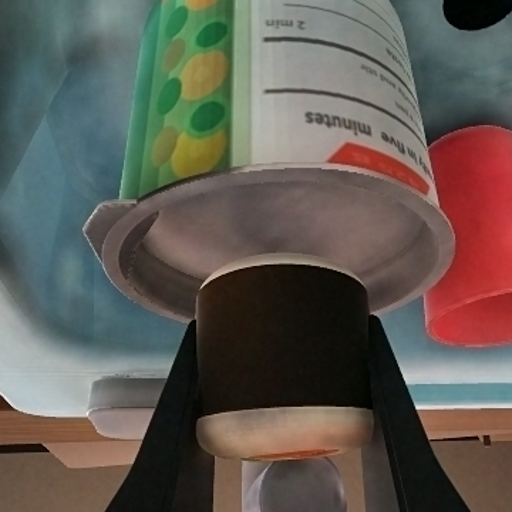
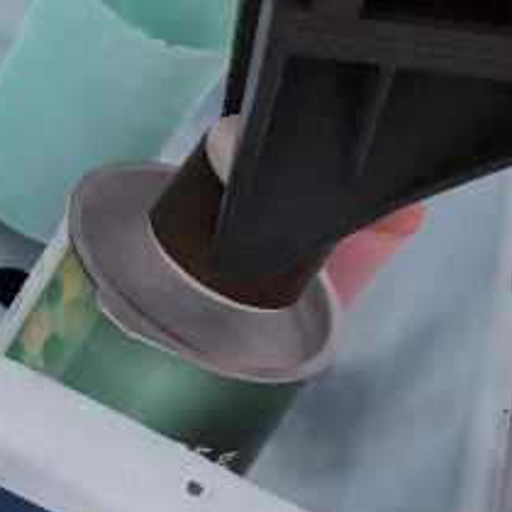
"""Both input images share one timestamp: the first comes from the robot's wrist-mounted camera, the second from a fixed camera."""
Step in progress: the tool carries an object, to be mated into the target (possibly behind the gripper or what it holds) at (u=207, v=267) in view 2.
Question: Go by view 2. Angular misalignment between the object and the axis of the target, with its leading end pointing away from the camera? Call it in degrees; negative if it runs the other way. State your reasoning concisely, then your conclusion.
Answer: If it were straight, the object would be seen about 57° from end-on
It's seen about 58° from end-on
Its rear end leans 58 - 57 = 1° away from the camera, so its leading end points toward the camera
Final answer: -1
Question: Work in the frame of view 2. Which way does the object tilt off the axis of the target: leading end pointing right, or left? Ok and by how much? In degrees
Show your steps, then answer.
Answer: Leading end at (216, 267)
10 mm back along its center line: (240, 235)
If it were straight, that would be at (237, 234)
The difference has a component of 2.7 px right
At about 4.7 px/mm, that's 2.7 / 4.7 = 0.6 mm
Its rear end leans asin(0.6 / 10) = 3° that way, so its leading end points left
Final answer: Left, 3 degrees
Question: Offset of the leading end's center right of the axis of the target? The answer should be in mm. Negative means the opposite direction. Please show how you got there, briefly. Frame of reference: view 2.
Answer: Leading end at (216, 267), target at (207, 267)
Gap along the axis ≈ 0.9 mm
Pushed straight in, it lands at (214, 270)
Its miss has a component of 7.5 px right
Scale that way ≈ 4.67 px/mm
Offset = 7.5 / 4.67 = 1.6 mm
Final answer: 1.6
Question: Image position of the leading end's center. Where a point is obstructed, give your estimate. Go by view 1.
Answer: (282, 280)
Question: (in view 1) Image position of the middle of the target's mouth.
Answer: (283, 273)
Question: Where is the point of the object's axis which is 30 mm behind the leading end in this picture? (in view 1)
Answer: (288, 439)
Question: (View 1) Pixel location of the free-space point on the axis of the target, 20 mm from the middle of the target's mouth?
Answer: (286, 373)
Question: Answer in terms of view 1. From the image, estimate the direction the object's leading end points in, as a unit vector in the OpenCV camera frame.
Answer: [-0.06, -0.91, 0.42]
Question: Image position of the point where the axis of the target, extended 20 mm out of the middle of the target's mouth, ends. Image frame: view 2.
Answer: (250, 200)
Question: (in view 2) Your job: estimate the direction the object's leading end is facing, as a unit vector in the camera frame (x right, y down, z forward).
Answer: [-0.50, 0.68, 0.54]
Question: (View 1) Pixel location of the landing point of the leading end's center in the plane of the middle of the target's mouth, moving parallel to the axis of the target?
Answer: (282, 276)
